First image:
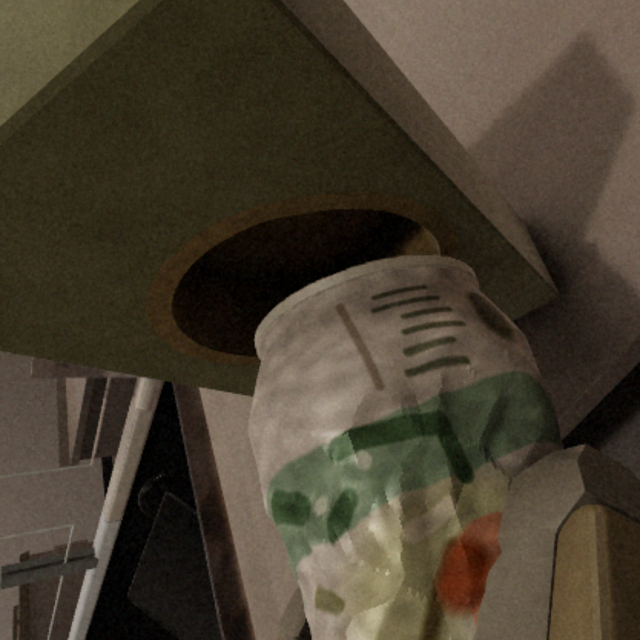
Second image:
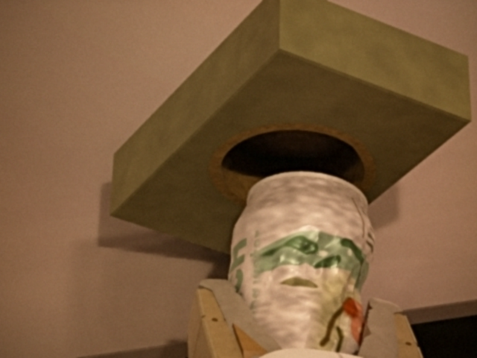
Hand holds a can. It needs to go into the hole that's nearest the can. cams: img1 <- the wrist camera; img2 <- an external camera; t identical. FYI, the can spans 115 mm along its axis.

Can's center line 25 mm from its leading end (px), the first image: [400, 412]
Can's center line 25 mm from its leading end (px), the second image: [303, 250]
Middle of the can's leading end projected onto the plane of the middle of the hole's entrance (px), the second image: [307, 182]

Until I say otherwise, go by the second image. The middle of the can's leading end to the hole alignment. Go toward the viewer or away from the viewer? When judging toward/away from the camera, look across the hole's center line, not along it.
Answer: Toward
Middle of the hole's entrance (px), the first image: [315, 293]
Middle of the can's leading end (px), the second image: [307, 201]

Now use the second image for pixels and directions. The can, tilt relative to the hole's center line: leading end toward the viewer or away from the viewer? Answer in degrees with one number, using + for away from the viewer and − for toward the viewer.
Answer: -3
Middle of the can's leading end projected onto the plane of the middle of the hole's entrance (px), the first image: [358, 278]
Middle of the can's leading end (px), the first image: [369, 314]
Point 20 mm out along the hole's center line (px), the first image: [334, 364]
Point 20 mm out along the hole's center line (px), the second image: [292, 208]

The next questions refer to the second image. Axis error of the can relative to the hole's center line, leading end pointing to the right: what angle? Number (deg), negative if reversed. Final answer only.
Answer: 4
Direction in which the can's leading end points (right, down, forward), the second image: [0.08, -0.86, 0.51]
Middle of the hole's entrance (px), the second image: [293, 171]

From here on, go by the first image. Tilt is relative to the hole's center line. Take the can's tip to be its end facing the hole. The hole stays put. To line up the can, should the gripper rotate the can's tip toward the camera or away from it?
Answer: Rotate the tip 4° away from the camera.

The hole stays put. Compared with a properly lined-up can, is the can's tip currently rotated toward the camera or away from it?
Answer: The tip is rotated 4° toward the camera.

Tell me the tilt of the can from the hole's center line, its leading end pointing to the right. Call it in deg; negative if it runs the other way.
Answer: 0
